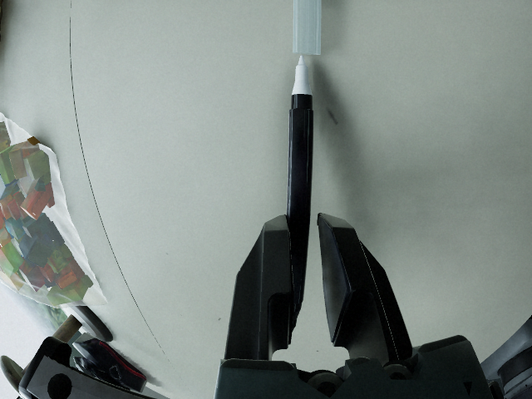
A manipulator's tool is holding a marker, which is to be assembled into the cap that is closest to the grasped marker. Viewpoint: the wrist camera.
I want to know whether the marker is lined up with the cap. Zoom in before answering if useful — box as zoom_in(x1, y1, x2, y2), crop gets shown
zoom_in(230, 30, 330, 130)
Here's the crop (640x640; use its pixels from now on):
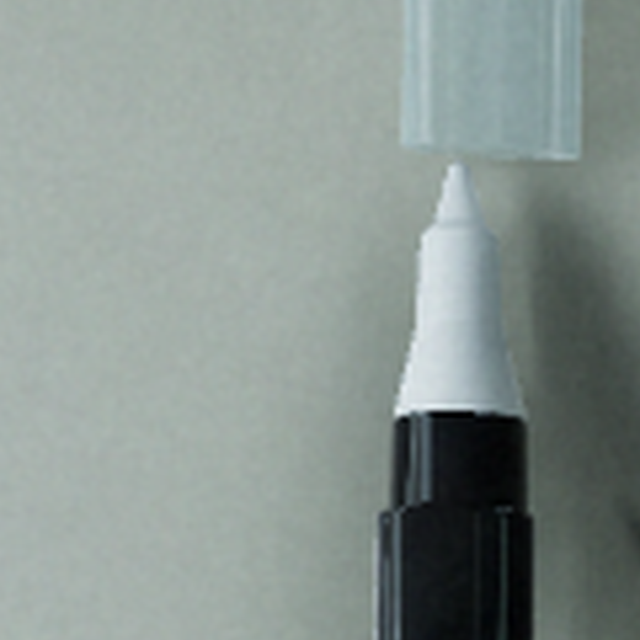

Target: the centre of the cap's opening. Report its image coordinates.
[492, 152]

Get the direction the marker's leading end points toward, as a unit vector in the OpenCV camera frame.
[0.01, -0.97, -0.23]

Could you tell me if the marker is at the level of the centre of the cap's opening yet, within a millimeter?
Yes

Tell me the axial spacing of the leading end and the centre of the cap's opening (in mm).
0.5 mm

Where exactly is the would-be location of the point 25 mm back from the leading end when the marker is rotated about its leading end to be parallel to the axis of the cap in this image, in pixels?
[448, 538]

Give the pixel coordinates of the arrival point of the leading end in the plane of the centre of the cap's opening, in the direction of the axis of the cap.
[459, 153]

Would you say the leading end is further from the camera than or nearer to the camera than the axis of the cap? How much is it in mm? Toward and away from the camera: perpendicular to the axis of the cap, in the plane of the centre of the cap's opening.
Can't tell exactly from this view: somewhere between 1.0 mm nearer and 22.0 mm further. A closer look or another angle would help.

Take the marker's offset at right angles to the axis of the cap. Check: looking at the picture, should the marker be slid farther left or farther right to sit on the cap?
Farther right

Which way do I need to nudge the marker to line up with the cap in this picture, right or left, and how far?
Right, 2.0 mm

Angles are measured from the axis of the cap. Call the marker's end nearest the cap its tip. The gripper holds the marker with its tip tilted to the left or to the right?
The tip is tilted to the left.

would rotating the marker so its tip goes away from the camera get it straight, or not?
no

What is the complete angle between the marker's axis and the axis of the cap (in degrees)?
17°
